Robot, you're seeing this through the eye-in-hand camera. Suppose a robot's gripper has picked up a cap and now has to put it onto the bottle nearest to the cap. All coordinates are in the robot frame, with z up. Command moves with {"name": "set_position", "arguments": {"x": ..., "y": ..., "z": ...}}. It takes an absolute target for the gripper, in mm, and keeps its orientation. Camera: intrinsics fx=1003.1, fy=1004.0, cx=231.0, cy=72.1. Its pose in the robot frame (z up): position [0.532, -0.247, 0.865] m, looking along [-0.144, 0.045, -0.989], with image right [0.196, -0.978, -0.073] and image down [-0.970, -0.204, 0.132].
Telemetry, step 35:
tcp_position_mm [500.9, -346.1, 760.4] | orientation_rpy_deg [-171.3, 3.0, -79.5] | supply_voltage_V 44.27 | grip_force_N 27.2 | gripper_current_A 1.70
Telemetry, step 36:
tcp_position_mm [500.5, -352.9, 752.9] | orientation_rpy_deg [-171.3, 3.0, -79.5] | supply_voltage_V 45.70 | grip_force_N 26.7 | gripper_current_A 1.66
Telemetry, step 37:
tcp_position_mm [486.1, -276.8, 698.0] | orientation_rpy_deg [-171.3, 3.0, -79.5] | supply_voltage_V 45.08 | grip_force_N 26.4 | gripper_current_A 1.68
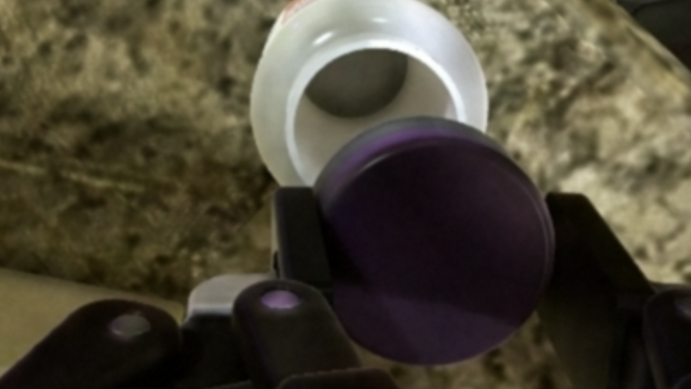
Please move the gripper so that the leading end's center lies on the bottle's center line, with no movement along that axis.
{"name": "set_position", "arguments": {"x": 497.9, "y": -268.0, "z": 698.0}}
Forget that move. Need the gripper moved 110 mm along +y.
{"name": "set_position", "arguments": {"x": 486.1, "y": -166.8, "z": 698.0}}
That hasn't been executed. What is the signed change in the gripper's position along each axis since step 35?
[-14.8, 69.3, -62.4]
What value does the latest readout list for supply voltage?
45.08 V
